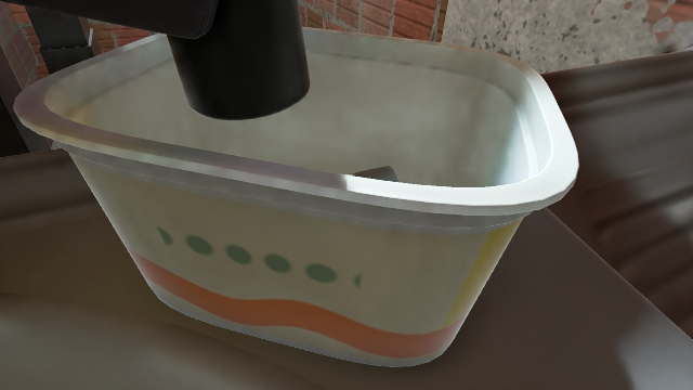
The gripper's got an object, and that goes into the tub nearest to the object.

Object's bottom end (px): (251, 93)
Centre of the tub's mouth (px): (313, 75)
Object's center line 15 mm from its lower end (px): (232, 11)
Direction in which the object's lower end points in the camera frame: [0.05, 0.77, 0.63]
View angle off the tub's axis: 70 degrees
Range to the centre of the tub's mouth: 10.0 cm
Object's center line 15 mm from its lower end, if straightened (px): (241, 10)
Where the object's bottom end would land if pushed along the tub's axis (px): (253, 111)
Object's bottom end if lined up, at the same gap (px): (313, 60)

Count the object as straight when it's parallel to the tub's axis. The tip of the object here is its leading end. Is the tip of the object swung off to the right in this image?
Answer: Yes.

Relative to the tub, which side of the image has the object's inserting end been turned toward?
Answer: Right

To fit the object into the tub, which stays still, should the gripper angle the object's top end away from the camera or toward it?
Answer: Angle the top end 2 degrees away from the camera.

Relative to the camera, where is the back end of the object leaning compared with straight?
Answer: Toward the camera

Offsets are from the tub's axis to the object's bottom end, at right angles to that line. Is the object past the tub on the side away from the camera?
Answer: No
